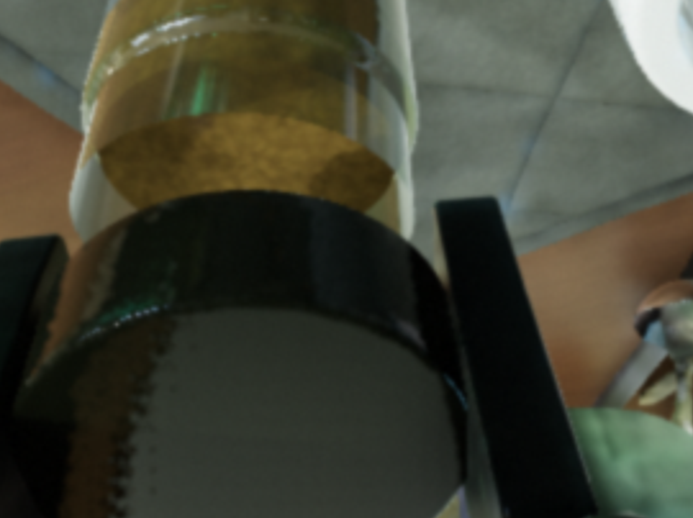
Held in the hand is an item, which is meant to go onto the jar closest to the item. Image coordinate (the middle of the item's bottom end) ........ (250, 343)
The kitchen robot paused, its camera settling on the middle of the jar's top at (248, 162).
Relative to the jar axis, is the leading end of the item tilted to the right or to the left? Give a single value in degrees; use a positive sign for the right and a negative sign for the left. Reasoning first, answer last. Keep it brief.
Leading end at (250, 343)
10 mm back along its center line: (246, 428)
If it were straight, that would be at (243, 440)
The difference has a component of 1.4 px to the right
At about 10.18 px/mm, that's 1.4 / 10.18 = 0.1 mm
Its back end leans asin(0.1 / 10) = 1° that way, so its leading end points to the left
Final answer: -1
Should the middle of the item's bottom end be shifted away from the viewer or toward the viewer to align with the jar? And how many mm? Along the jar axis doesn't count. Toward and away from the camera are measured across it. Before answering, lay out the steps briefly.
Leading end at (250, 343), jar at (248, 162)
Gap along the axis ≈ 21.8 mm
Pushed straight on, it lands at (260, 177)
Its miss has a component of 14.8 px away from the viewer
Scale that way ≈ 4.8 px/mm
Offset = 14.8 / 4.8 = 3.1 mm
Final answer: toward, 3.1 mm
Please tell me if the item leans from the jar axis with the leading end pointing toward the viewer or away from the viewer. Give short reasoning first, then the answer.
If it were straight, the item would be seen about 65° from end-on
It's seen about 51° from end-on
Its back end leans 65 - 51 = 14° toward the viewer, so its leading end points away from the viewer
Final answer: away
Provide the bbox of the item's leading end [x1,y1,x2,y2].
[42, 187, 452, 465]
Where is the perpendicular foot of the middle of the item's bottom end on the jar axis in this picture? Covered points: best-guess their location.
(235, 329)
